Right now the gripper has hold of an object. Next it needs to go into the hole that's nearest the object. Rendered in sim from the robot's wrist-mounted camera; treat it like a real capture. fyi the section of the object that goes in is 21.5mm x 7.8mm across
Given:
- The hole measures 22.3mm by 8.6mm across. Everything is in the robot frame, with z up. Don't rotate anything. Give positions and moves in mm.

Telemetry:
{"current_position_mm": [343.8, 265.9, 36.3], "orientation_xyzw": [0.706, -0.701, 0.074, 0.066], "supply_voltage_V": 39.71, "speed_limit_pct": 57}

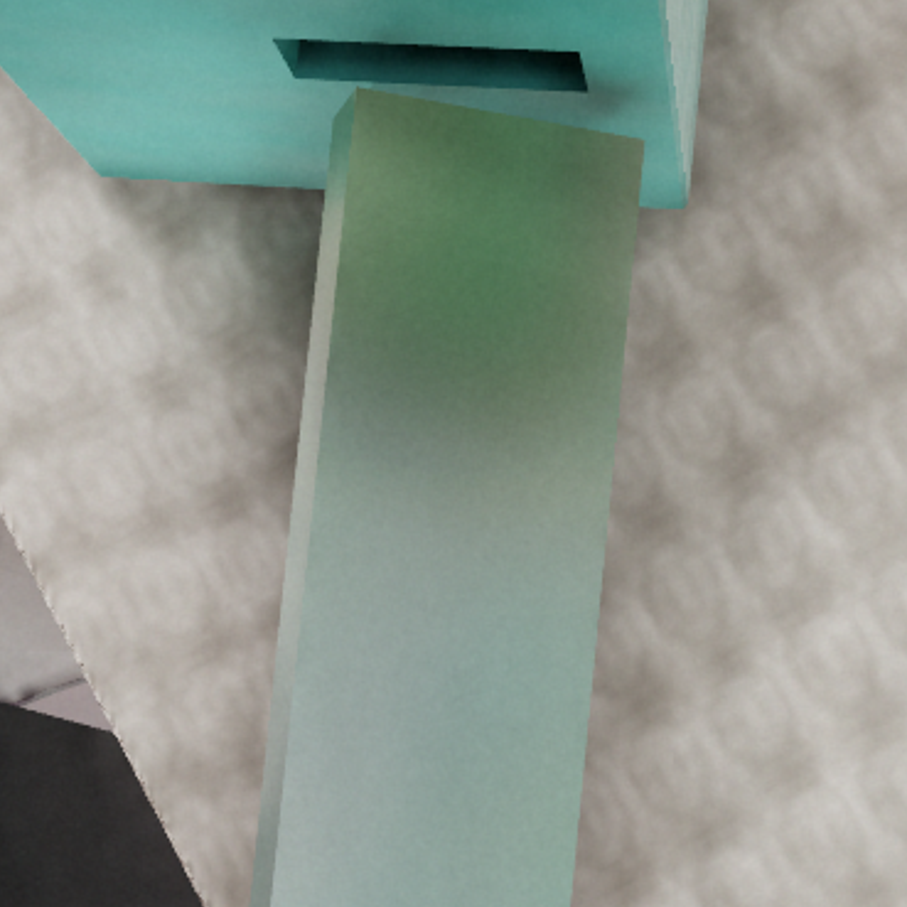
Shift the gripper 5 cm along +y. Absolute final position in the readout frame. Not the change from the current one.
[343.8, 315.9, 36.3]
